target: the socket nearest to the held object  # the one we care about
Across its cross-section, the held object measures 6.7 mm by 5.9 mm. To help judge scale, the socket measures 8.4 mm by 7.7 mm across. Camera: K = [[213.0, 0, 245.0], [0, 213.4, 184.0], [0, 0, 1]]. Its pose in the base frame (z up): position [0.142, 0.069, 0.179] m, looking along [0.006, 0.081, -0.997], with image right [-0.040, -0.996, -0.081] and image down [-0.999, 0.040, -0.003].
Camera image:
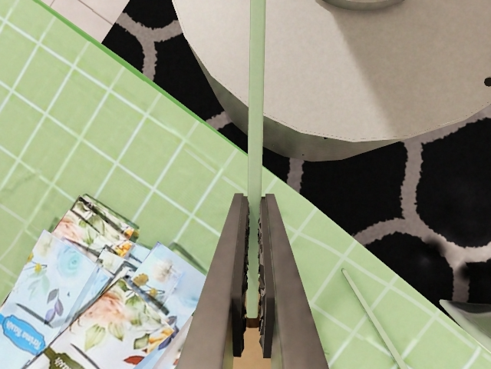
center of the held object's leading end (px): (252,314)
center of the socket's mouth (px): (252,321)
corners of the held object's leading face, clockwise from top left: (246,309), (257,309), (257,319), (246,318)
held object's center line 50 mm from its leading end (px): (253,251)
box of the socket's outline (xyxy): [245, 314, 259, 328]
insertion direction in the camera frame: [0.09, 0.87, 0.48]
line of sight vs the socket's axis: 29°
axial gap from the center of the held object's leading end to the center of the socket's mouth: 2.7 mm
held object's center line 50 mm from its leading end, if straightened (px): (244,254)
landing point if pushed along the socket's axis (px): (252,316)
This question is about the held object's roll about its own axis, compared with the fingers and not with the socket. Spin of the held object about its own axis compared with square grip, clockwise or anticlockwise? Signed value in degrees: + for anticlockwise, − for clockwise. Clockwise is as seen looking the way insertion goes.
0
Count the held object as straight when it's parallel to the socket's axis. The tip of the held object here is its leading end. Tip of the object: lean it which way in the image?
Right
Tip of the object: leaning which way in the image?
Left
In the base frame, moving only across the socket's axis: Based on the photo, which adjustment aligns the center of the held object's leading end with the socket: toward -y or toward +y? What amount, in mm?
-y, 0.3 mm
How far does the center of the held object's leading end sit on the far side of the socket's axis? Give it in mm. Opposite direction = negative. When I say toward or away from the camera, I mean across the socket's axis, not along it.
2.6
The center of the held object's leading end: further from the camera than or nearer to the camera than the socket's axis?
further
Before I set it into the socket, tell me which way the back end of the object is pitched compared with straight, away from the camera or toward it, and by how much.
Away from the camera by 2°
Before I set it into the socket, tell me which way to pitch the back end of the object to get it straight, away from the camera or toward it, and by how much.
Toward the camera by 2°
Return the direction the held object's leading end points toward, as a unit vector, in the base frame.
[-0.89, 0.07, -0.45]
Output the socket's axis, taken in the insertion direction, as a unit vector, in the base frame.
[-0.87, -0.02, -0.49]
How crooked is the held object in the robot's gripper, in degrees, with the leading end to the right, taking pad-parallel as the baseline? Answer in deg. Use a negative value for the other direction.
0
